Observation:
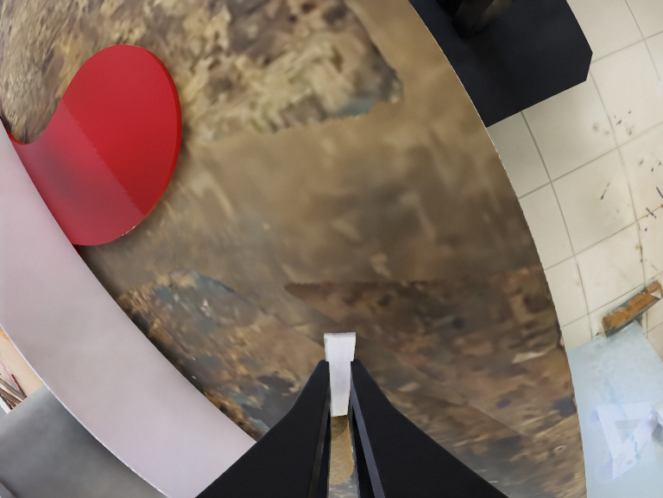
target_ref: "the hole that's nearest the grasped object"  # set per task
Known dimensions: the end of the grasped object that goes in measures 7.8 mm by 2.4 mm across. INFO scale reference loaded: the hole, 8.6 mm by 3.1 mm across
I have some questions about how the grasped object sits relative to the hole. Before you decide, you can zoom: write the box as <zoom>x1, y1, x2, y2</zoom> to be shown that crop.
<zoom>300, 350, 400, 450</zoom>
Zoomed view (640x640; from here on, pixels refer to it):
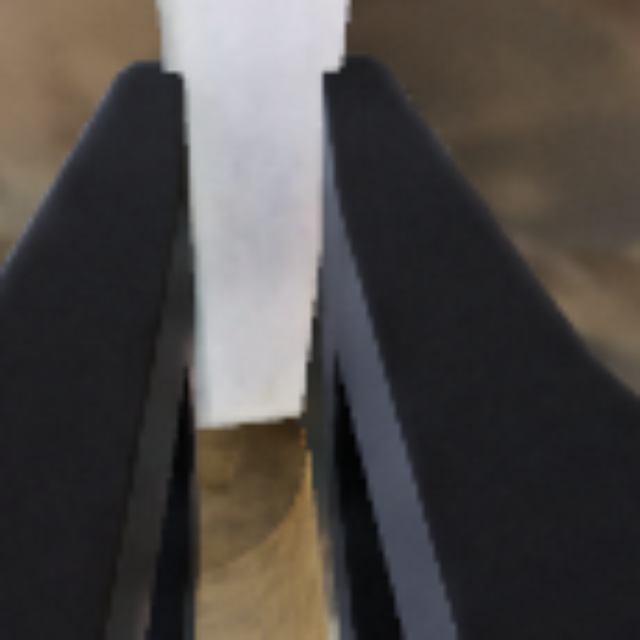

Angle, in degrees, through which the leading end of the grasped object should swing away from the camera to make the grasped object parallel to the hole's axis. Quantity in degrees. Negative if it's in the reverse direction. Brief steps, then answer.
If it were straight, the grasped object would be seen about 39° from end-on
It's seen about 38° from end-on
Its back end leans 39 - 38 = 1° towards the camera, so its leading end points away from the camera
Final answer: -1

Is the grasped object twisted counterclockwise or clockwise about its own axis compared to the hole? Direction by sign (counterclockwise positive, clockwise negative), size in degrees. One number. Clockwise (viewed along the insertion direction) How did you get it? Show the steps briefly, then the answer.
Across its leading end, its midline runs from (196, 412) to (300, 412)
Matched to the hole, that would run from (197, 404) to (299, 420)
So it's rolled about 11° counterclockwise
Final answer: 11

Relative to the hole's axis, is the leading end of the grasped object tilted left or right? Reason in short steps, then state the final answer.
Leading end at (248, 412)
30 mm back along its center line: (250, 25)
If it were straight, that would be at (195, 23)
The difference has a component of 54.1 px right
At about 20.96 px/mm, that's 54.1 / 20.96 = 2.6 mm
Its back end leans asin(2.6 / 30) = 5° that way, so its leading end points left
Final answer: Left

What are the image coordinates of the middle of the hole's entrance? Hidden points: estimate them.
(159, 465)

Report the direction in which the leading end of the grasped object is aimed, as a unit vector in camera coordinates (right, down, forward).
[0.01, 0.92, 0.40]

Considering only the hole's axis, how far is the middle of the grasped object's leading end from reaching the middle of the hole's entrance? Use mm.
3.9 mm

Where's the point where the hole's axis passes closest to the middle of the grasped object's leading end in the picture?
(151, 425)

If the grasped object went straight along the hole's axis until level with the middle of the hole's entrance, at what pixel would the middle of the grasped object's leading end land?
(254, 453)
